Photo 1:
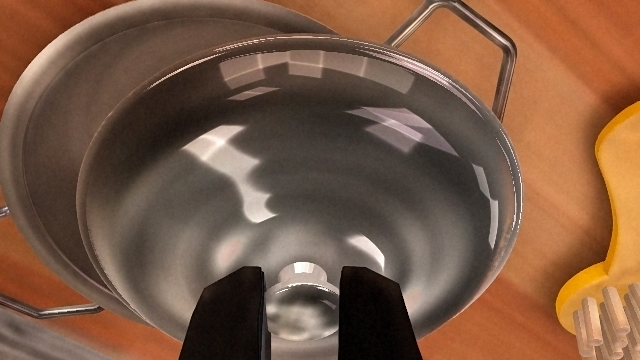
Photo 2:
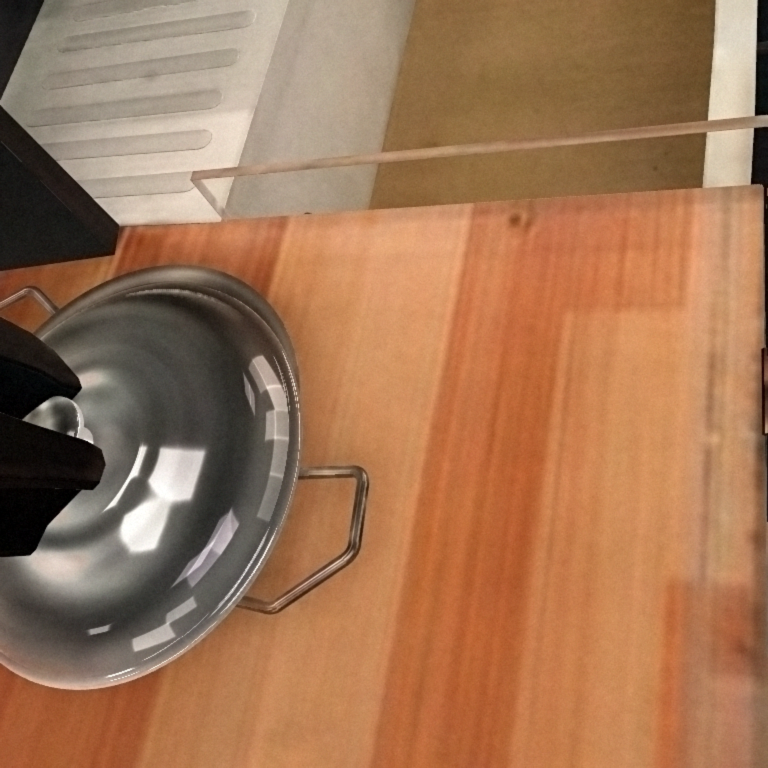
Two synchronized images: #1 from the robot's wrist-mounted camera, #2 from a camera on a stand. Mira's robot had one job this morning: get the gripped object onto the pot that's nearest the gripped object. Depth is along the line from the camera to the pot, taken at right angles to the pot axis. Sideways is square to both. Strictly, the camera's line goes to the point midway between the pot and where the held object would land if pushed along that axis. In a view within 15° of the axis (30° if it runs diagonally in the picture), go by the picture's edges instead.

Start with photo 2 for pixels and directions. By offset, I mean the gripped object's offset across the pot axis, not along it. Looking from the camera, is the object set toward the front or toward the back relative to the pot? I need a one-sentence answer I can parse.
It is set toward the front.
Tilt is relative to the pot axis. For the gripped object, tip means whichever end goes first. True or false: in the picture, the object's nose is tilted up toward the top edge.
True
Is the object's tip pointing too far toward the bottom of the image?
No
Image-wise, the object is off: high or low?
Low
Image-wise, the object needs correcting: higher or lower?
Higher
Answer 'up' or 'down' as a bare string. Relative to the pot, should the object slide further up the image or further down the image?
up
